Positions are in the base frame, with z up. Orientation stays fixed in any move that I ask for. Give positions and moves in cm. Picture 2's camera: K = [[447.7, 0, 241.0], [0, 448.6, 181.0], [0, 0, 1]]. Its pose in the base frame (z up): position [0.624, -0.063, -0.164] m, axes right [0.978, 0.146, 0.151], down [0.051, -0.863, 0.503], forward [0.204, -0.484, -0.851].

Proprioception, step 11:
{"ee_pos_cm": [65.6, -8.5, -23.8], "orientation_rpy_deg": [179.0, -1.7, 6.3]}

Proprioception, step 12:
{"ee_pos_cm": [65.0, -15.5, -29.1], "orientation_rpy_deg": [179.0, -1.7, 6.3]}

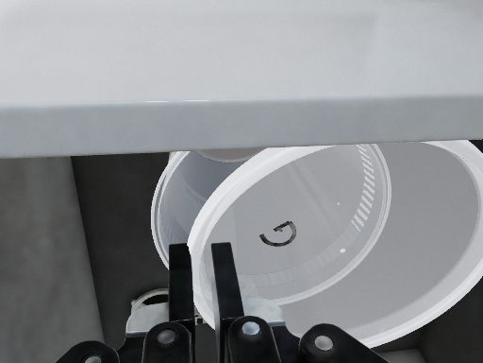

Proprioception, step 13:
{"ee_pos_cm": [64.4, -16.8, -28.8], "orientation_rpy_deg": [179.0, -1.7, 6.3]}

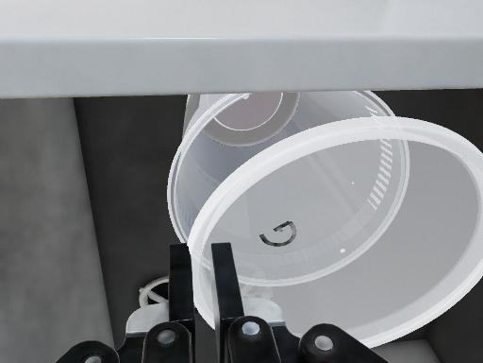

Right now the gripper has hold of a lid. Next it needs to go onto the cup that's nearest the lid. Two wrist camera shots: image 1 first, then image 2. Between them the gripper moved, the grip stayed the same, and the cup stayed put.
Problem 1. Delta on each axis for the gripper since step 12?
[-0.6, -1.3, 0.3]

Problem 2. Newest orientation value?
[179.0, -1.7, 6.3]

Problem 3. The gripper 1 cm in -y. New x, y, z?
[64.4, -17.8, -28.8]
